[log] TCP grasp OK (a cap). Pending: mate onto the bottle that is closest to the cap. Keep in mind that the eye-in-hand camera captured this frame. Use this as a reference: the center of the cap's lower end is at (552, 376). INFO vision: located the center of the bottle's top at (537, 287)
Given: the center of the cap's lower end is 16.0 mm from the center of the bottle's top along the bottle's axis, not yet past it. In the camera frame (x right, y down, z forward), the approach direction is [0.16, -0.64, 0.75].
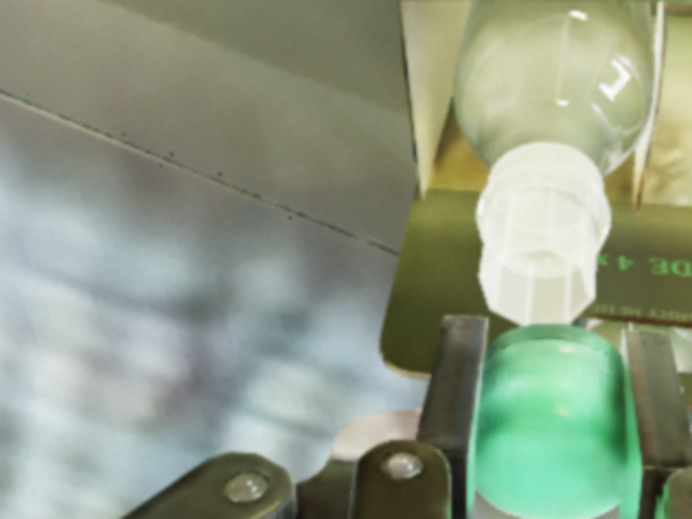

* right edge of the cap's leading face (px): (628, 382)
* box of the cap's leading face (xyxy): [477, 322, 629, 425]
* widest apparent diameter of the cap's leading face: 151 px
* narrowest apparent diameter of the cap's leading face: 103 px
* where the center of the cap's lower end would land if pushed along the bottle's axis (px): (556, 310)
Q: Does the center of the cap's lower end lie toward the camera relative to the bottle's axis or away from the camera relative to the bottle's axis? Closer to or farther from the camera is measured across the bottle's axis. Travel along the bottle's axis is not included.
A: away
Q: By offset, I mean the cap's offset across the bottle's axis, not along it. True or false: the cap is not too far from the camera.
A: False
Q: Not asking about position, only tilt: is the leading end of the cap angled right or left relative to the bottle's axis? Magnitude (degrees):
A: left, 1°
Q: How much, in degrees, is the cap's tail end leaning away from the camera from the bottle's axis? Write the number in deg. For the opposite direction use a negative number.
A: -1
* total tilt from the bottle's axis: 1°
